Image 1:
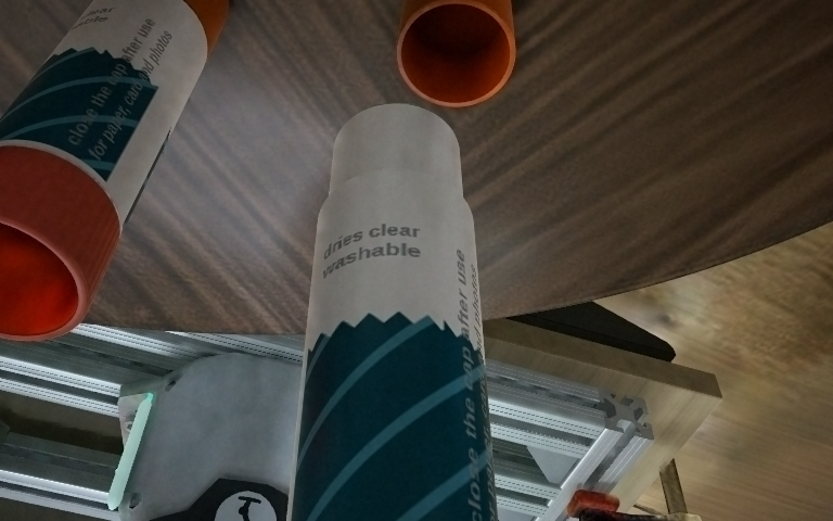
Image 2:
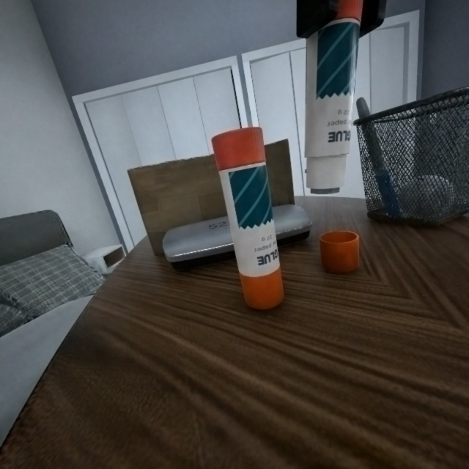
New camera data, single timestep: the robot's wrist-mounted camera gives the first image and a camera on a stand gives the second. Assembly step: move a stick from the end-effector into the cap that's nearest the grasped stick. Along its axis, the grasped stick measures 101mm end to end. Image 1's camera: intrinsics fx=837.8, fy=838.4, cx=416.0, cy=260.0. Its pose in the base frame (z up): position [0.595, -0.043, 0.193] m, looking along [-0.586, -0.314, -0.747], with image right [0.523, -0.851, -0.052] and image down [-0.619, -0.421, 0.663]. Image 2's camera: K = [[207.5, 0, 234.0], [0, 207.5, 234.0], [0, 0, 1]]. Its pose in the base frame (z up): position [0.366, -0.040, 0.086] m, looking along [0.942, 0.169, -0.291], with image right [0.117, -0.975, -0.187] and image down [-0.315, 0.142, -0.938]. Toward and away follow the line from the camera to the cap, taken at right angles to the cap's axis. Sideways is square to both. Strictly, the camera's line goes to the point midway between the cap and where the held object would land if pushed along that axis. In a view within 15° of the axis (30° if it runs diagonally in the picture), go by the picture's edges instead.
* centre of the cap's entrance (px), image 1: (455, 55)
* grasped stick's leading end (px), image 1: (396, 142)
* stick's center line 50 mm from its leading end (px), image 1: (394, 356)
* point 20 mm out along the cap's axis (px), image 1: (453, 102)
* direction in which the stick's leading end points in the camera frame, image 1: [-0.01, -0.72, 0.69]
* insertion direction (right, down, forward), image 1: [0.05, -0.66, 0.75]
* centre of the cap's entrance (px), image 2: (338, 236)
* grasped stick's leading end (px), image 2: (324, 191)
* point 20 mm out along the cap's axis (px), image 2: (337, 210)
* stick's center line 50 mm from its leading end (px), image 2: (328, 107)
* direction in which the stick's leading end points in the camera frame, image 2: [0.10, 0.94, 0.34]
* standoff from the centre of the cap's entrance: 35.6 mm
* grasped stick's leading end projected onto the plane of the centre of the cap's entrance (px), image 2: (327, 240)
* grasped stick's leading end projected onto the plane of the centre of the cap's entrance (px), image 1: (408, 51)
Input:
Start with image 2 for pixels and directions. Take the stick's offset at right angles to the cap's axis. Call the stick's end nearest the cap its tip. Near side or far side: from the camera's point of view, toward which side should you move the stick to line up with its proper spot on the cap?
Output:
Far side
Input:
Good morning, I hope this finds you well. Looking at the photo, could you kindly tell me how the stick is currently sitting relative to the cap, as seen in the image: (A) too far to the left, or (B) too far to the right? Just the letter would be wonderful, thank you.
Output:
A
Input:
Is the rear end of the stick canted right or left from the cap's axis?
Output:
right
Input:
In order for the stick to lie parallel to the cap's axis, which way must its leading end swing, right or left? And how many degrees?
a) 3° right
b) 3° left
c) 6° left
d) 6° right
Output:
d
